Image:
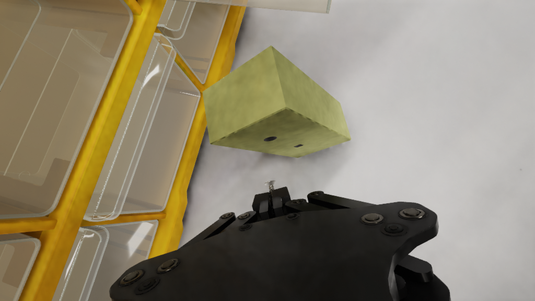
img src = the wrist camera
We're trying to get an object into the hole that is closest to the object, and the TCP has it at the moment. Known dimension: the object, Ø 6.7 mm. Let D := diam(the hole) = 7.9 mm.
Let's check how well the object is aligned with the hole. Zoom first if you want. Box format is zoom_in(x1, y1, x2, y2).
zoom_in(230, 120, 330, 220)
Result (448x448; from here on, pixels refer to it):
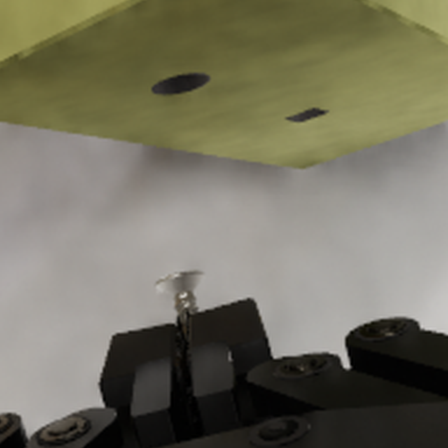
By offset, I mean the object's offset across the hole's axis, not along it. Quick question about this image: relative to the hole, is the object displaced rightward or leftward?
It's displaced leftward.
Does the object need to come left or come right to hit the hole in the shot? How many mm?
Right, 5.6 mm
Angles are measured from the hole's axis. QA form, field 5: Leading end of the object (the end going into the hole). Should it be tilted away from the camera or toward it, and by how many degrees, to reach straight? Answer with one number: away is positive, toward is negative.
-6°
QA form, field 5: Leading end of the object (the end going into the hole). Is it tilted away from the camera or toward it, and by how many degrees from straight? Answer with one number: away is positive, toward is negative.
6°
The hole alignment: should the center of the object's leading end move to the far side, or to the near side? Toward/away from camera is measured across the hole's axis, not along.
Far side
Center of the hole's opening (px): [181, 84]
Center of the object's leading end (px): [179, 277]
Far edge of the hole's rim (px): [182, 92]
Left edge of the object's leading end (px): [155, 283]
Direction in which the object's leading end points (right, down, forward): [-0.21, -0.91, 0.35]
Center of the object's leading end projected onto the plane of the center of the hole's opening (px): [140, 86]
